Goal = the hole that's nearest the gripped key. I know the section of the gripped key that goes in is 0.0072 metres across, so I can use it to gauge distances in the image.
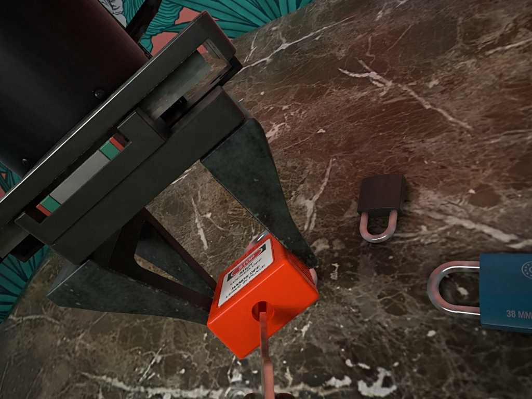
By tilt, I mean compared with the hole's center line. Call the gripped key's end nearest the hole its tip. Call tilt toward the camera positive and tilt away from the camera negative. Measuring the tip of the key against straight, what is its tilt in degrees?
+2°
